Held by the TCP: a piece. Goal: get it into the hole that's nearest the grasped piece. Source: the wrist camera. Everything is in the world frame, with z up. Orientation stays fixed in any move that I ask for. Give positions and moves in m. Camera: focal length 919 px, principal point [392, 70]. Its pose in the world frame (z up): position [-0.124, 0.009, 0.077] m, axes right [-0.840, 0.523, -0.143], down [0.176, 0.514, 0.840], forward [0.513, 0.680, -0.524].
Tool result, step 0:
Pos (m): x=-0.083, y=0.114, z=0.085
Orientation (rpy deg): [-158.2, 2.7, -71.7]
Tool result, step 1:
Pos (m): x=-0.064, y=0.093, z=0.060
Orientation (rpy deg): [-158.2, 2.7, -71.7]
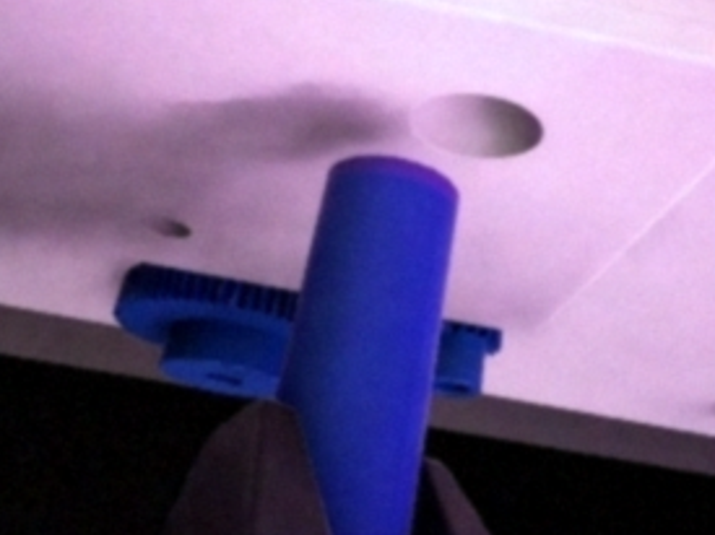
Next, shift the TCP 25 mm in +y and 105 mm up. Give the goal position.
x=-0.064, y=0.118, z=0.165

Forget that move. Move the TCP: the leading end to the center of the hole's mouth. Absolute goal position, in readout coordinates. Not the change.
x=-0.070, y=0.101, z=0.049

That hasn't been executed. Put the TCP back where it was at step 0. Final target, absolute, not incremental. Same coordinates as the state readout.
x=-0.083, y=0.114, z=0.085
